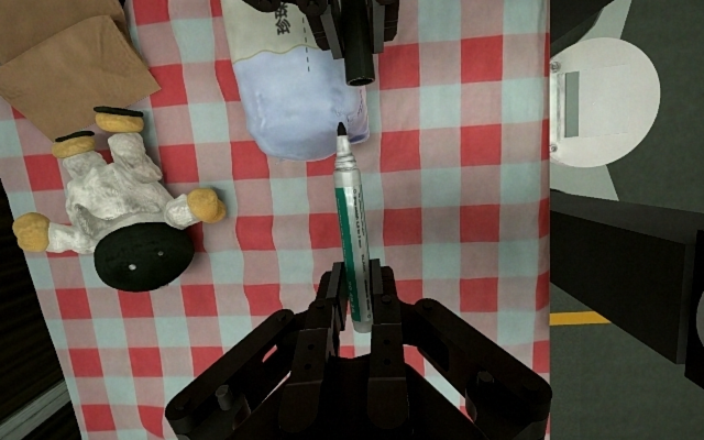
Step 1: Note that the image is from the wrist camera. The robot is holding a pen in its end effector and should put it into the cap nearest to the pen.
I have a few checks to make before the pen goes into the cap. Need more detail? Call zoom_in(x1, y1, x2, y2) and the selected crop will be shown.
zoom_in(240, 50, 380, 190)
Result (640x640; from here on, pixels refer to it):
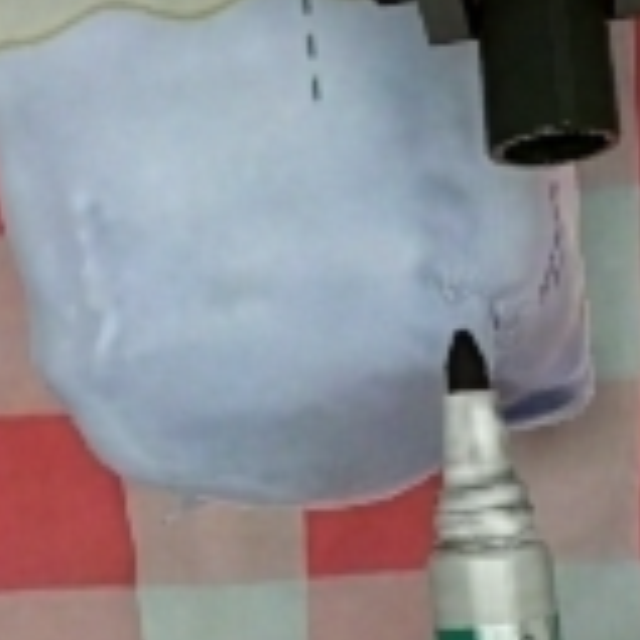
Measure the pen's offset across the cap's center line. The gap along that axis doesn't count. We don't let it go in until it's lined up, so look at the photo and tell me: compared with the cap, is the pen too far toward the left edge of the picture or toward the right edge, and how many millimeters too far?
Toward the left edge, 13 mm
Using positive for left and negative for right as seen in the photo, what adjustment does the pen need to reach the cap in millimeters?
-13 mm
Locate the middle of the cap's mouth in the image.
[554, 148]
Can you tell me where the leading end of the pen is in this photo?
[461, 329]
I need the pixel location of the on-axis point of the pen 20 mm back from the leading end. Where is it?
[481, 495]
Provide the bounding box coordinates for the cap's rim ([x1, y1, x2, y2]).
[502, 132, 607, 163]
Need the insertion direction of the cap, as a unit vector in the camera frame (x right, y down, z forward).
[-0.11, -0.98, -0.17]
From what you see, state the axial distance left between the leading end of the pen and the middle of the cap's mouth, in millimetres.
20 mm
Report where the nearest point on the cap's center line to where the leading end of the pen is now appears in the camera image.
[571, 320]
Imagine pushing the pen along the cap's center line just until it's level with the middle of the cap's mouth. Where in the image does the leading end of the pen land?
[442, 156]
